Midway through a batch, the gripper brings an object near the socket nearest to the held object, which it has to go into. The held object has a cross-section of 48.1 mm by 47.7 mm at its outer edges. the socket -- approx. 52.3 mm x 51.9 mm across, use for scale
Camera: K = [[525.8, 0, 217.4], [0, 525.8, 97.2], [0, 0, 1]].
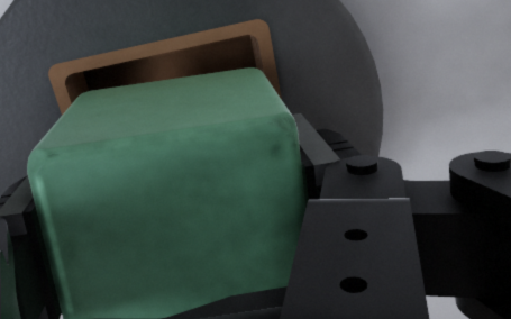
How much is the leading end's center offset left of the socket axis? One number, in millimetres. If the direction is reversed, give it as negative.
-0.4
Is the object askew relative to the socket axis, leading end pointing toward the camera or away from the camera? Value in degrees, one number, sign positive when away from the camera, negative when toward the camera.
6
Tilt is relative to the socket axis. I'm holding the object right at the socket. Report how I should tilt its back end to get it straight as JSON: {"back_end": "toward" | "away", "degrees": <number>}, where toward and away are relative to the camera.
{"back_end": "away", "degrees": 6}
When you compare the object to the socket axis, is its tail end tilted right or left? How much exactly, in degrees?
1 degree left
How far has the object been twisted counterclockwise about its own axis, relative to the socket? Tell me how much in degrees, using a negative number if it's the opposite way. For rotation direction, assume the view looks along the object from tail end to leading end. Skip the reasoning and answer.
-4
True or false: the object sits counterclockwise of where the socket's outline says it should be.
False.
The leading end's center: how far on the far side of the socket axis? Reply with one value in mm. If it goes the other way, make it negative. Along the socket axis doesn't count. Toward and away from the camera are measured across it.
3.3
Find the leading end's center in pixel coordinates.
(184, 163)
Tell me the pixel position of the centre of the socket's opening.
(182, 143)
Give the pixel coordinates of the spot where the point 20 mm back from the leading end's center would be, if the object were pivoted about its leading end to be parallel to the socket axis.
(184, 203)
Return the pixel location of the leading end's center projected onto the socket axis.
(182, 152)
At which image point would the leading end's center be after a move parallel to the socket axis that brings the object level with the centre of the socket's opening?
(183, 153)
